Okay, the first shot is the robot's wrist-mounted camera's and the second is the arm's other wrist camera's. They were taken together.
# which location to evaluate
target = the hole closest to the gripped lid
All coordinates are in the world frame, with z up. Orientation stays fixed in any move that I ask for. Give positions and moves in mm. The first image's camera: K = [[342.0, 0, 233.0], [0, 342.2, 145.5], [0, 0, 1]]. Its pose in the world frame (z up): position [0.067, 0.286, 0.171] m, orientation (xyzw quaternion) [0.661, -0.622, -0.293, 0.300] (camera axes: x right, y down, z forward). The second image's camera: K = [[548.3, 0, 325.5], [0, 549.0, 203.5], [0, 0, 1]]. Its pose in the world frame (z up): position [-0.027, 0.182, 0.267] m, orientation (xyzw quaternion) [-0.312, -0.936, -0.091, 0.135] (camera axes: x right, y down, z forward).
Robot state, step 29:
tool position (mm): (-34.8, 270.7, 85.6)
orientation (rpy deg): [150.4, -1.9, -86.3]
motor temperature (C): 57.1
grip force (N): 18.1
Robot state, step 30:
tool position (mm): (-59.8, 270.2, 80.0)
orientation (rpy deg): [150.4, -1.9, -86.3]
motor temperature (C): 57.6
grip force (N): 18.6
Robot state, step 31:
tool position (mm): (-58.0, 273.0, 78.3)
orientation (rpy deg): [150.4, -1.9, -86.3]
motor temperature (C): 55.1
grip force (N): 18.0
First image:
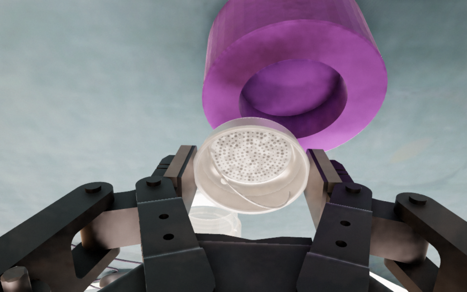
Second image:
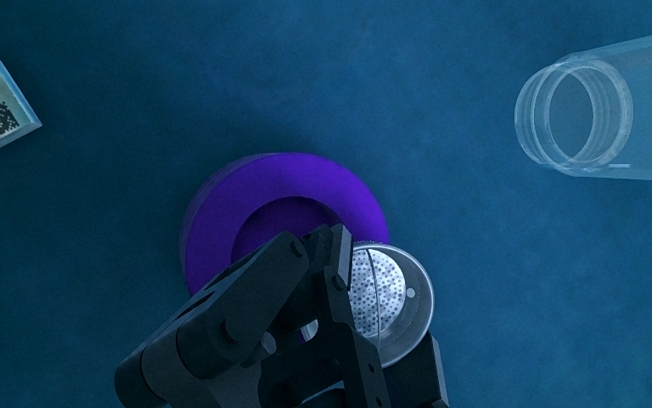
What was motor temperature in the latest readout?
55.1 C

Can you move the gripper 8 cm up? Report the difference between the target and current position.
(0.0, 0.0, 80.0)

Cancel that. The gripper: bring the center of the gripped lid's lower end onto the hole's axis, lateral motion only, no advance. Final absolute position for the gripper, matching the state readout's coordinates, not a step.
(-48.0, 252.7, 78.3)
